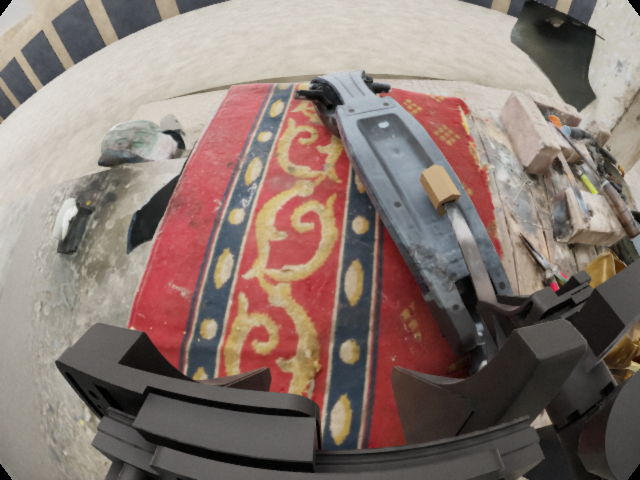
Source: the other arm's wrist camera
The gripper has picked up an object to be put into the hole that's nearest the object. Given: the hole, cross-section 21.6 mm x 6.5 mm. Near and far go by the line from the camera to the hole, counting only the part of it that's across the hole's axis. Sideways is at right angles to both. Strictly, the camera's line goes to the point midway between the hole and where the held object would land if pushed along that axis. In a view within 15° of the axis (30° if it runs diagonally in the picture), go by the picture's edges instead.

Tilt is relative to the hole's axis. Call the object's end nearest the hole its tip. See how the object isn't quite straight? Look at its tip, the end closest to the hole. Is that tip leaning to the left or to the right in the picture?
Right

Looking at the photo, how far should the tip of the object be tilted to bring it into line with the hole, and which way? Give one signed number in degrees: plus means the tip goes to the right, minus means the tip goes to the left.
-5°

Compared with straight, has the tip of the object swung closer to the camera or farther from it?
farther

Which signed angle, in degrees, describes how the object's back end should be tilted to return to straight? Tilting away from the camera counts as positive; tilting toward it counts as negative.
+5°

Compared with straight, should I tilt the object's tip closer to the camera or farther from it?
Closer to the camera.
